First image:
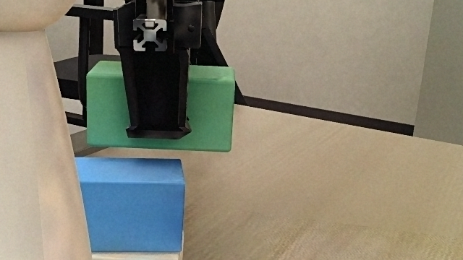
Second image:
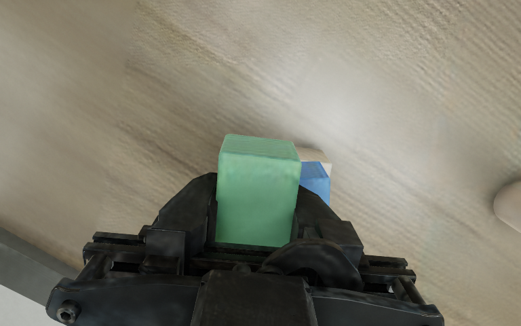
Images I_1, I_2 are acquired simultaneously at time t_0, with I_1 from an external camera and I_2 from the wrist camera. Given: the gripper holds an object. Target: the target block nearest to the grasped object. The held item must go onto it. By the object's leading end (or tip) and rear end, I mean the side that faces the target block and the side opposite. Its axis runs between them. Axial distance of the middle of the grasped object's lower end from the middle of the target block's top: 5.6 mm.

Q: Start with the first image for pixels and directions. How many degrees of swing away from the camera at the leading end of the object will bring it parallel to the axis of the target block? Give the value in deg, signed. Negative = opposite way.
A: 0

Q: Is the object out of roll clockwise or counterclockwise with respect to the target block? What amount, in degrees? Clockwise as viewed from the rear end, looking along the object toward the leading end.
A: 8° clockwise

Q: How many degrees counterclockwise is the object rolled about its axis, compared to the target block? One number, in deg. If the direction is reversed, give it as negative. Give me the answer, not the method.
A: -8

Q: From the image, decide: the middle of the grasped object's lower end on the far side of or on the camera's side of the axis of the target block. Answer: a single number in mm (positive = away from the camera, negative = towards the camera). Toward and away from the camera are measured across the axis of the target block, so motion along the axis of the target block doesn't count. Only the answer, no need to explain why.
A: 22.3

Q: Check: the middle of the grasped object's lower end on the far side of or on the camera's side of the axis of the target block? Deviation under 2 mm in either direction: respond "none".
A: Far side

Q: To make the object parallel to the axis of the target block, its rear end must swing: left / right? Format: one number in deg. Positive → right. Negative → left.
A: 1
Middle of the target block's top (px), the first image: [108, 168]
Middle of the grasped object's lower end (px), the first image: [162, 139]
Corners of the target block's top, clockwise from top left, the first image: [33, 155], [180, 158], [187, 182], [23, 181]
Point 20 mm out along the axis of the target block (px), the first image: [109, 118]
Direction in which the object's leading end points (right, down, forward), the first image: [-0.06, 0.96, 0.28]
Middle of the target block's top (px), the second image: [299, 235]
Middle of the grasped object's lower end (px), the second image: [253, 199]
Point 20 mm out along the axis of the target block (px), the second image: [305, 258]
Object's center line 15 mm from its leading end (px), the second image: [253, 213]
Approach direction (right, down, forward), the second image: [-0.01, -0.28, 0.96]
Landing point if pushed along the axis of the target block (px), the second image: [253, 194]
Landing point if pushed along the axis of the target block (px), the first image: [161, 152]
